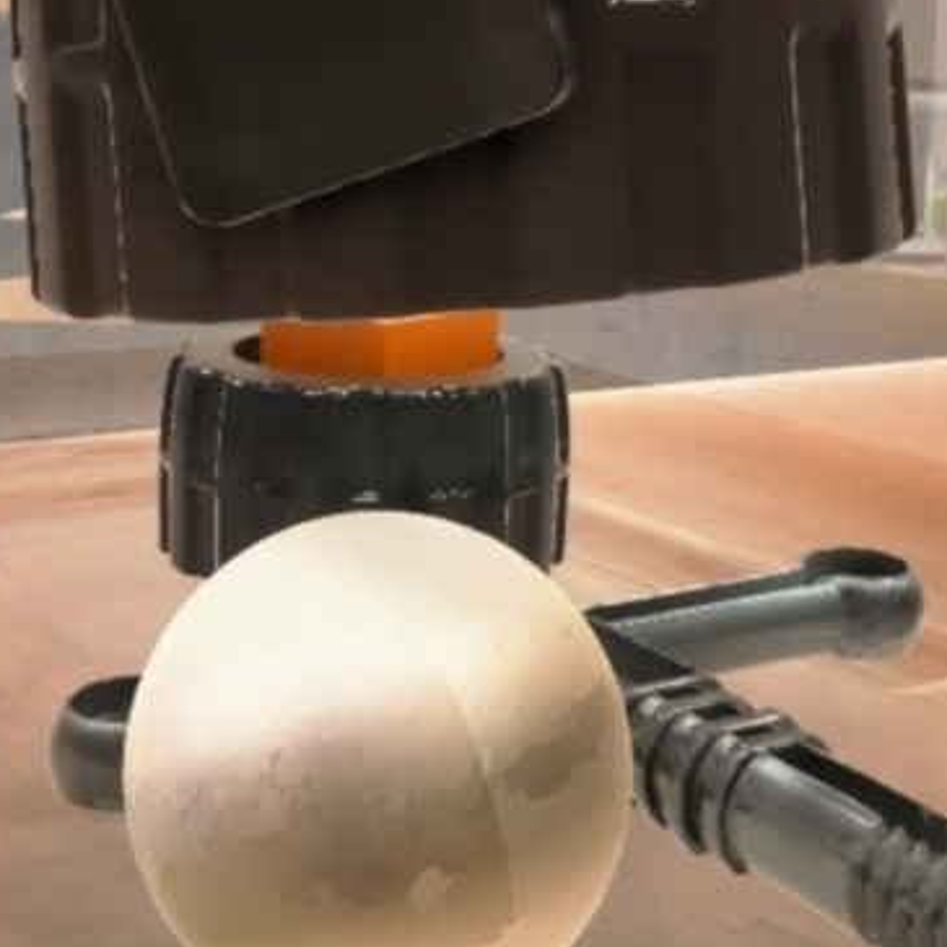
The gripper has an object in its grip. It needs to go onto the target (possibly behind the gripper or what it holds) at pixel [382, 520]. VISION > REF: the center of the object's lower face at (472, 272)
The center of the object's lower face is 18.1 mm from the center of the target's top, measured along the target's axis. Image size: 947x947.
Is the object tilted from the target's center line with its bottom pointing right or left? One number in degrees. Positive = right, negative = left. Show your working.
Bottom at (472, 272)
10 mm back along its center line: (461, 130)
If it were straight, that would be at (475, 130)
The difference has a component of 13.6 px left
At about 14.24 px/mm, that's 13.6 / 14.24 = 1.0 mm
Its top leans asin(1.0 / 10) = 6° that way, so its bottom points right
Answer: +6

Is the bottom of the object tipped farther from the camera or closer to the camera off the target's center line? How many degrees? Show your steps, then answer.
If it were straight, the object would be seen about 85° from end-on
It's seen about 85° from end-on
Its top leans 85 - 85 = 0°
Answer: 0°

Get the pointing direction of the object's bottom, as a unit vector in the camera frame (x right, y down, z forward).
[0.08, 0.99, 0.08]

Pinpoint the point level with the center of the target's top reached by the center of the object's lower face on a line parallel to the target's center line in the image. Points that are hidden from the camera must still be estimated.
(467, 524)
